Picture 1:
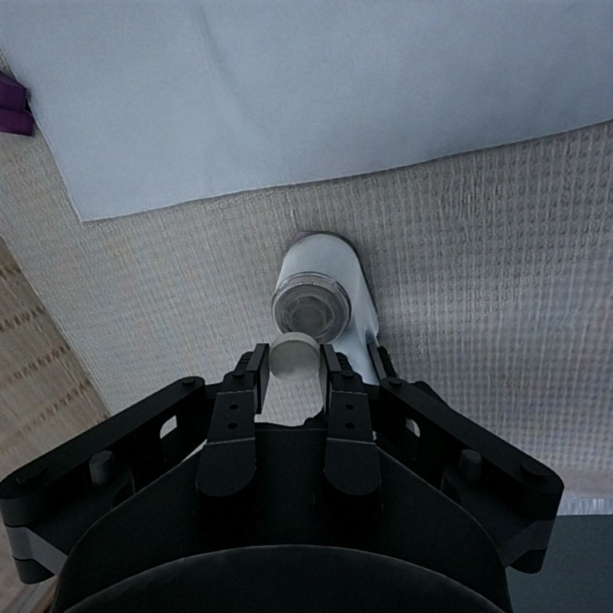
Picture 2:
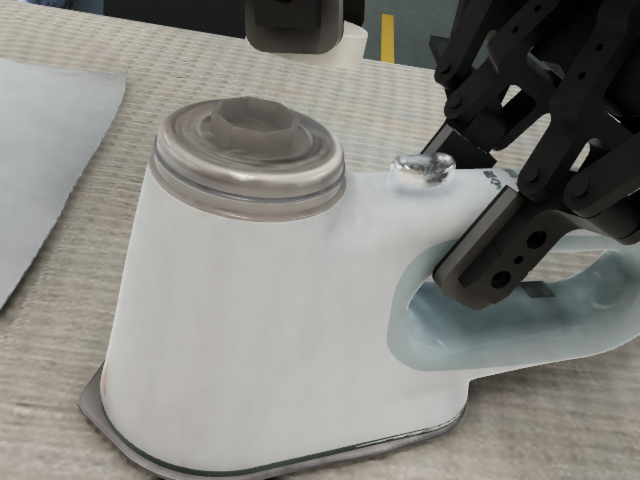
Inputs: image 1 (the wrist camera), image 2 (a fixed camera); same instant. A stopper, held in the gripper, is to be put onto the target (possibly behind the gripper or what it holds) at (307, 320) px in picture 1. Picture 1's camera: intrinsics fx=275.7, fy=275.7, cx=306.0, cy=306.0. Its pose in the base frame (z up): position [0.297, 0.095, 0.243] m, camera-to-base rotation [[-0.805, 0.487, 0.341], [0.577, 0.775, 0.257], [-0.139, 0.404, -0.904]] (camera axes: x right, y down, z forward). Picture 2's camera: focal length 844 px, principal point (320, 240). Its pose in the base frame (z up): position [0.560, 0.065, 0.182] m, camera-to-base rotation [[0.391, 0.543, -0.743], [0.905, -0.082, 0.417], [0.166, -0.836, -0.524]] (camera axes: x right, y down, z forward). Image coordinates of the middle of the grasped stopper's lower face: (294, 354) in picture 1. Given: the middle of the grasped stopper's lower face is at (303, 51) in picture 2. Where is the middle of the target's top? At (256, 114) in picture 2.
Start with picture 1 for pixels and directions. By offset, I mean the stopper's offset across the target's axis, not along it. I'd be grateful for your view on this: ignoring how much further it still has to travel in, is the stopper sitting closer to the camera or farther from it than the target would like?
farther
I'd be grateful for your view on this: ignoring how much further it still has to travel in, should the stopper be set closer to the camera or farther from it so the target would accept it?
closer
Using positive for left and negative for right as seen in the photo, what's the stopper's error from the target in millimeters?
+1.7 mm
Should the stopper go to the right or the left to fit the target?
It should go to the right.
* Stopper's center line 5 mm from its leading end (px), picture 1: (294, 359)
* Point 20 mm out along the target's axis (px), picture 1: (303, 336)
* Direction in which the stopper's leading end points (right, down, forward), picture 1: [-0.03, -0.42, 0.91]
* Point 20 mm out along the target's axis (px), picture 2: (266, 45)
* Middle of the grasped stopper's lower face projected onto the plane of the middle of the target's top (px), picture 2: (290, 130)
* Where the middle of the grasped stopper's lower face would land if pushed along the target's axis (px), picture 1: (300, 335)
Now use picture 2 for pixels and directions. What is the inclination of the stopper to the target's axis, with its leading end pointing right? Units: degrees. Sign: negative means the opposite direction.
-3
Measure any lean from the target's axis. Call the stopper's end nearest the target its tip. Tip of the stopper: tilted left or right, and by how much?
Left by 3°
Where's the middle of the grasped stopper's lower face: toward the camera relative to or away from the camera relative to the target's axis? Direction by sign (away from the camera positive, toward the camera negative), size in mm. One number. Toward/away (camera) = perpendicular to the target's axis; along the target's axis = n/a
-6.9
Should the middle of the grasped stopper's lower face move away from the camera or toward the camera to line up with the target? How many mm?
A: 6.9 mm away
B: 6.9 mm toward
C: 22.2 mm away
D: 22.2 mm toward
A
